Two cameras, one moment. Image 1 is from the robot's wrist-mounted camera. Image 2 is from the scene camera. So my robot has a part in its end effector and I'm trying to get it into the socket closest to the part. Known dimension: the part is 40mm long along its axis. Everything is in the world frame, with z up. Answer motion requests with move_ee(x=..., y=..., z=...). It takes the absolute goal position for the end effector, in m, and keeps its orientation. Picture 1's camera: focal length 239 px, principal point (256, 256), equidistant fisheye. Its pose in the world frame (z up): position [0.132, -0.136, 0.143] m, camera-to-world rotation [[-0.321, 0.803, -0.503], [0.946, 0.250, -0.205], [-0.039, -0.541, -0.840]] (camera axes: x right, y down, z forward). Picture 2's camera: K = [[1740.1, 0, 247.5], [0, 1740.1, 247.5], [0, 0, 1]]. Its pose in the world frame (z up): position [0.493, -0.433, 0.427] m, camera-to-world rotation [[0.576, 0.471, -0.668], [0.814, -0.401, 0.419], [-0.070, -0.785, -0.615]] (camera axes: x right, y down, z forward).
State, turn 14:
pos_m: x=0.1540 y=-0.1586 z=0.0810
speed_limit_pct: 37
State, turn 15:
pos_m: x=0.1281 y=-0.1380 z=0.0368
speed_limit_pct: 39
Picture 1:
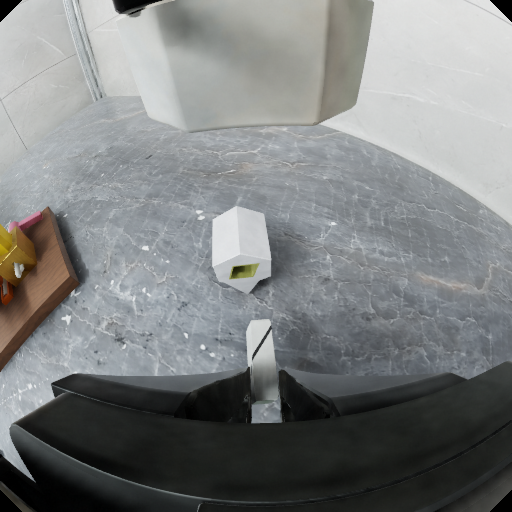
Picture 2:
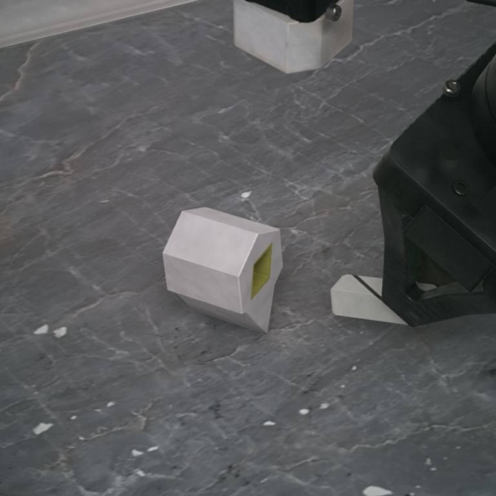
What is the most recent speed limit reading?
39%
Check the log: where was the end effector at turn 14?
x=0.1540 y=-0.1586 z=0.0810
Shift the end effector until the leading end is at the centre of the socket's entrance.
move_ee(x=0.1043, y=-0.1541, z=0.0410)
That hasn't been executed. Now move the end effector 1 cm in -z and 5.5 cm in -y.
move_ee(x=0.1281, y=-0.1930, z=0.0268)
